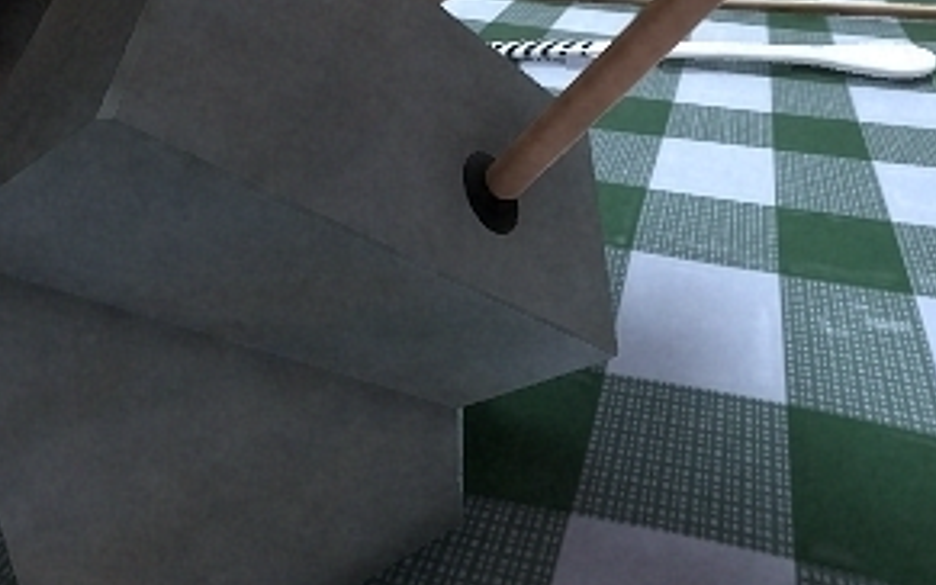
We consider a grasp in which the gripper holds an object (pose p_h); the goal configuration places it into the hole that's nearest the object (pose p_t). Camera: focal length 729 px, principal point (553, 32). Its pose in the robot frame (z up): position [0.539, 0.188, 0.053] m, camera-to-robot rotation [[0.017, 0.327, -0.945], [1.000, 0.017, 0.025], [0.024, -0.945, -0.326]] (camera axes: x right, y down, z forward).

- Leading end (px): (495, 188)
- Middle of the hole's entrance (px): (491, 192)
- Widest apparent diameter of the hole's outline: 88 px
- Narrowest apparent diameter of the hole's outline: 47 px
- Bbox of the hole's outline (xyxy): [462, 151, 518, 234]
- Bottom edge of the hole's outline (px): (509, 233)
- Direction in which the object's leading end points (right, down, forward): [-0.68, 0.70, 0.22]
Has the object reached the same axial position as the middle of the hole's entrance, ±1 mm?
Yes
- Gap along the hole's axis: 0.8 mm
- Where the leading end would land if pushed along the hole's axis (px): (490, 191)
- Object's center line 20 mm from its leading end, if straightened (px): (652, 115)
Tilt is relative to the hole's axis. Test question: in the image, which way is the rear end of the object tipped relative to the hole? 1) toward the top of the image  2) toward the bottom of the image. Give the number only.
1
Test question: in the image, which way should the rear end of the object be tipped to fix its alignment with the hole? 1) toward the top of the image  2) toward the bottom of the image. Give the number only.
2
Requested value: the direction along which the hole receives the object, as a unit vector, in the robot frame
[-0.23, -0.79, -0.57]
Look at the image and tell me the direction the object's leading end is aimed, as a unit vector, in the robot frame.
[0.01, -0.66, -0.75]
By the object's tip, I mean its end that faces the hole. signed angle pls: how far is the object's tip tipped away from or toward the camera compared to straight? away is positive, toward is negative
-7°
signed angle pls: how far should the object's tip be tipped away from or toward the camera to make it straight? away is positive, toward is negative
+7°
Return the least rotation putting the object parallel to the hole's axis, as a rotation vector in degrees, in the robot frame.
[-13, 11, -10]
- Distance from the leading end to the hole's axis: 0.2 mm
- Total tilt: 19 deg
